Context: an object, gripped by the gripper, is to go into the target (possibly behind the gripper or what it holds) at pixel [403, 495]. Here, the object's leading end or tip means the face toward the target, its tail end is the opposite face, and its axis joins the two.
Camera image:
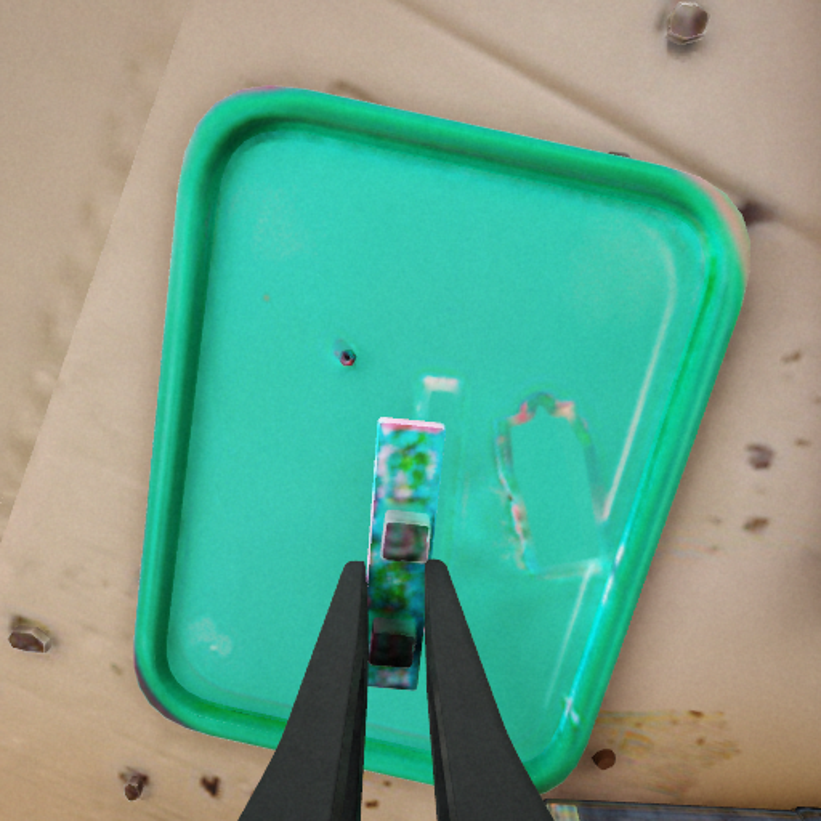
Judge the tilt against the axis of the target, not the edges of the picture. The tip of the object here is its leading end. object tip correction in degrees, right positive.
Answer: 5

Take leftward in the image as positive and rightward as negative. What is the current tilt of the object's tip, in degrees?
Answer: 5°

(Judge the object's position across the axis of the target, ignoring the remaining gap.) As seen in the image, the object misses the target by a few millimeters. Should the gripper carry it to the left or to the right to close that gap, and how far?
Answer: To the left, 1.5 mm

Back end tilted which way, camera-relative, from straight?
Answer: Away from the camera.

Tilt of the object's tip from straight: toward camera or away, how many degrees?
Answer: Toward, 4°

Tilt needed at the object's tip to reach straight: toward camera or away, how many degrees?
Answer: Away, 4°

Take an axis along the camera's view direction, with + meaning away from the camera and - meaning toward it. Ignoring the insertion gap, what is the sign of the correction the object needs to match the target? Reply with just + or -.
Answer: +
